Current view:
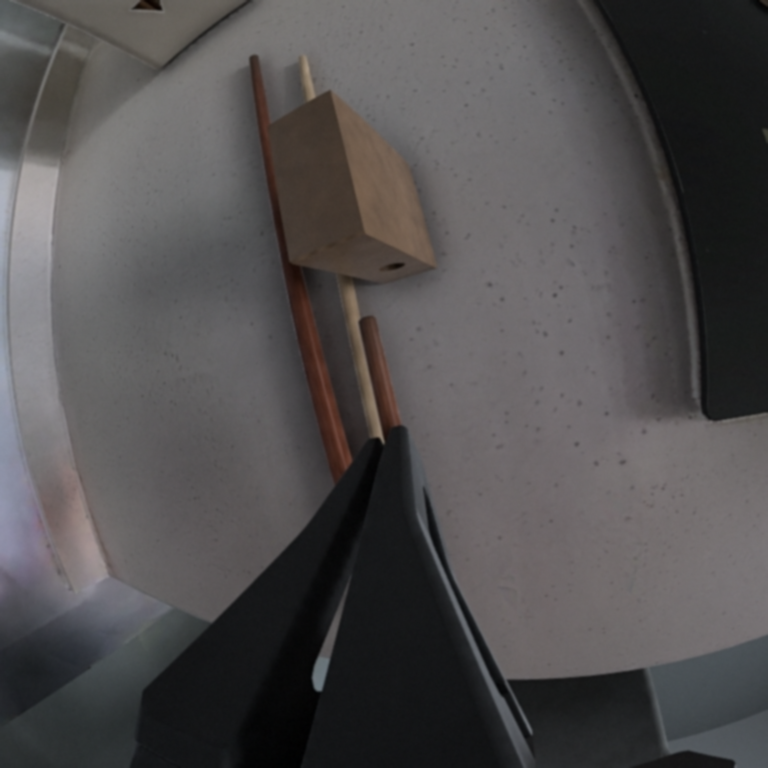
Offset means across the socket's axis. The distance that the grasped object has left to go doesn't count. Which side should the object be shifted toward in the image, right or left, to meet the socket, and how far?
Right, 9.5 mm

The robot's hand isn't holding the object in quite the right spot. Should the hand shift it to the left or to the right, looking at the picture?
It should shift it to the right.

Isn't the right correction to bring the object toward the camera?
No

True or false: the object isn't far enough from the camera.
True

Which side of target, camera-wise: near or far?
Near.
